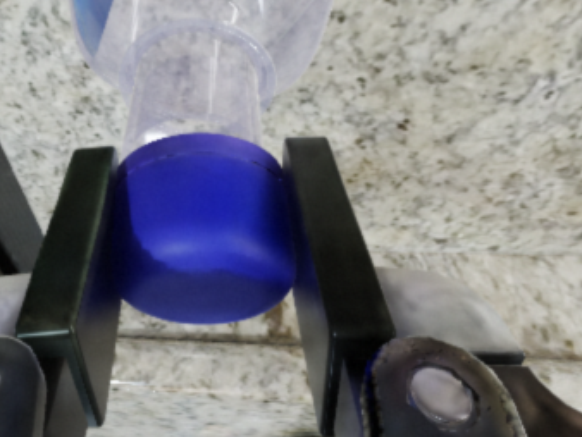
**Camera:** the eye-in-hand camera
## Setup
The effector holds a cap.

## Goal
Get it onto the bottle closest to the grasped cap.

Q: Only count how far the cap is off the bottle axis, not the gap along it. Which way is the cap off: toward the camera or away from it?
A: Away from the camera, 4.7 mm.
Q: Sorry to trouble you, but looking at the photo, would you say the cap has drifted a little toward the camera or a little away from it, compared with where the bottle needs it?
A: away
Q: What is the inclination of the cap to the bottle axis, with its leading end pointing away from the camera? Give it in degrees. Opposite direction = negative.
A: -4.2
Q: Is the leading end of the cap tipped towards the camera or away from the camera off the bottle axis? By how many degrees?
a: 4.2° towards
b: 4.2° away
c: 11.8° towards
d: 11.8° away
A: a
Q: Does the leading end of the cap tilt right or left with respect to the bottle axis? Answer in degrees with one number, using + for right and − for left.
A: -3.6
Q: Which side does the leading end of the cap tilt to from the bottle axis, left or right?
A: left
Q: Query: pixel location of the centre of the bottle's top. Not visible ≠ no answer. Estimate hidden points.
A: [191, 162]
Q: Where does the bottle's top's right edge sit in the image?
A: [264, 166]
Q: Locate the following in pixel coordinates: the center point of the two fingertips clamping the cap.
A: [198, 184]
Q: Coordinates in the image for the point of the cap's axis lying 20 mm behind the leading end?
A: [201, 295]
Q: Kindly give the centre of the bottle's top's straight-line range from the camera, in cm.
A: 9.0 cm
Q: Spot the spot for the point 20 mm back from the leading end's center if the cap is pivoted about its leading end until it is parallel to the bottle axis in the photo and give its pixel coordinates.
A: [194, 290]
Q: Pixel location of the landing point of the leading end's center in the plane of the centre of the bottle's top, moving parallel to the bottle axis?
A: [198, 179]
